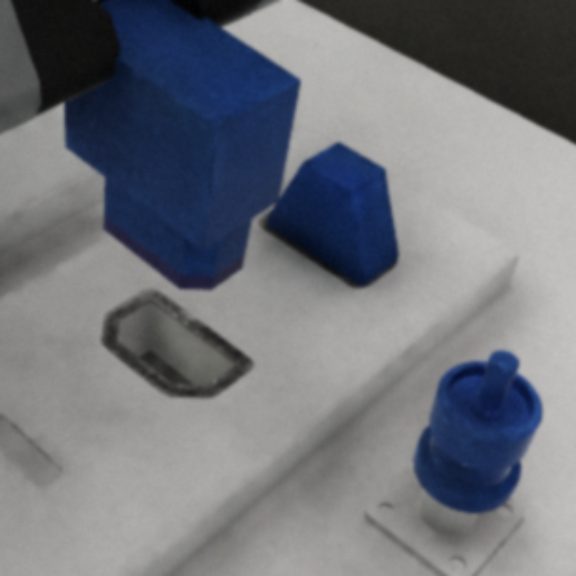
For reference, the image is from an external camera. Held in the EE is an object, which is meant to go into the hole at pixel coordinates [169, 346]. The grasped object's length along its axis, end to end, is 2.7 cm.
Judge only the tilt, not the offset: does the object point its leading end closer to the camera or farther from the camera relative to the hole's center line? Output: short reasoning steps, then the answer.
If it were straight, the object would be seen about 49° from end-on
It's seen about 45° from end-on
Its tail end leans 49 - 45 = 4° closer to the camera, so its leading end points farther from the camera
=> Farther
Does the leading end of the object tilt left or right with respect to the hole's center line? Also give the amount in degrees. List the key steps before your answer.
Leading end at (165, 243)
20 mm back along its center line: (179, 106)
If it were straight, that would be at (168, 97)
The difference has a component of 10.7 px right
At about 9.68 px/mm, that's 10.7 / 9.68 = 1.1 mm
Its tail end leans asin(1.1 / 20) = 3° that way, so its leading end points left
=> Left, 3°
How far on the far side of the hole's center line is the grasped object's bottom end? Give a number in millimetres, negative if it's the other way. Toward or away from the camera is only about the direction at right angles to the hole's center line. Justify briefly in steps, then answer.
Leading end at (165, 243), hole at (169, 346)
Gap along the axis ≈ 30.8 mm
Pushed straight in, it lands at (161, 409)
Its miss has a component of 63.2 px closer to the camera
Scale that way ≈ 5.13 px/mm
Offset = 63.2 / 5.13 = 12.3 mm
=> -12.3
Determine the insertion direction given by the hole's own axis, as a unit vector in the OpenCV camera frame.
[-0.11, 0.70, 0.71]
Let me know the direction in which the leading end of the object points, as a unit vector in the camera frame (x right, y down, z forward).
[-0.17, 0.64, 0.75]
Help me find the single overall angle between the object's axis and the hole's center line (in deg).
5°
